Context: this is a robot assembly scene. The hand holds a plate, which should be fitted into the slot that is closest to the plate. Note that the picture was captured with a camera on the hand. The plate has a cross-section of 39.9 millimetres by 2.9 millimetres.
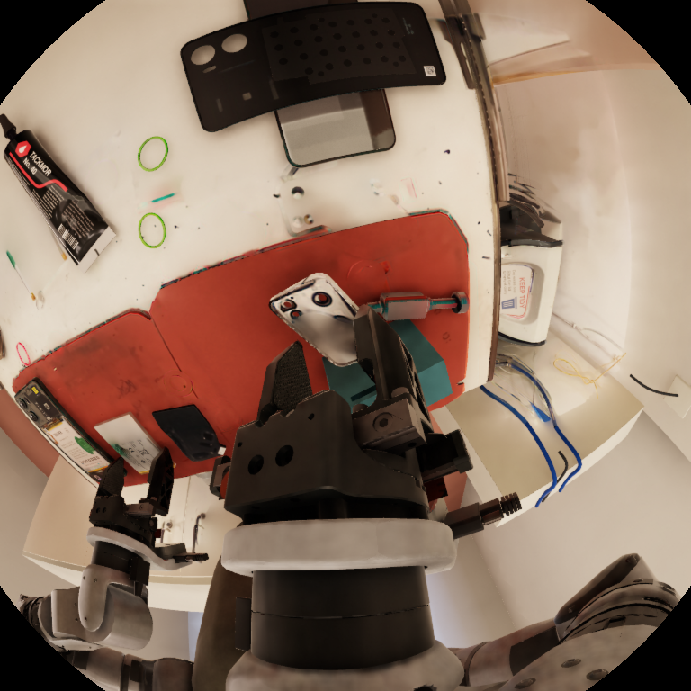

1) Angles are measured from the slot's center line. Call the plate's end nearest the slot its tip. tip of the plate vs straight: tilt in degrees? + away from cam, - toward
+3°

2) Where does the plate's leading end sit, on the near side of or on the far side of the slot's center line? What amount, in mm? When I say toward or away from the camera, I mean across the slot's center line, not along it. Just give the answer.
0 mm

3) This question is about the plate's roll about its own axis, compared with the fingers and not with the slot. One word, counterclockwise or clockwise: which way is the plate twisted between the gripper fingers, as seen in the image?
clockwise

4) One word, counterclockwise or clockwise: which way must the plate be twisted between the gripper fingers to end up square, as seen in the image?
counterclockwise

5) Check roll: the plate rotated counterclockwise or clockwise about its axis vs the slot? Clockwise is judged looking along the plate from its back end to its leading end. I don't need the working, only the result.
clockwise

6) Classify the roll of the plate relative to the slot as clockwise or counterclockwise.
clockwise

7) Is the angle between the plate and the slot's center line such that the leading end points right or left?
right

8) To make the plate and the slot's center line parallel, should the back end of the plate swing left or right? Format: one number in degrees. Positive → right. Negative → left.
14

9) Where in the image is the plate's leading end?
(365, 358)

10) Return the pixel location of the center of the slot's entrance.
(380, 385)

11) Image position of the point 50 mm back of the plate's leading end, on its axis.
(308, 303)

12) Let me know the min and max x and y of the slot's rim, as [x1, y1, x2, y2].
[350, 368, 410, 402]

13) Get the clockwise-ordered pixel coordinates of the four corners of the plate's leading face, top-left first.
(341, 364), (391, 347), (391, 351), (341, 368)

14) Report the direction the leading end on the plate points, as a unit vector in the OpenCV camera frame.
[0.60, 0.57, 0.57]

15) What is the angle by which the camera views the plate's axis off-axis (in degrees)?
51 deg

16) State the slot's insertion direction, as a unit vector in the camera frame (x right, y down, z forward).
[0.41, 0.73, 0.55]

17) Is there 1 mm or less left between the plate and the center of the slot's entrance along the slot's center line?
no

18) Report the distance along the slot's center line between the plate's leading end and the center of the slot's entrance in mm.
25 mm

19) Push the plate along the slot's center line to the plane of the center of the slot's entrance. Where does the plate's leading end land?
(379, 385)

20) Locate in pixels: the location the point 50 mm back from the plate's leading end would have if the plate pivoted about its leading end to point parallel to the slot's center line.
(327, 287)
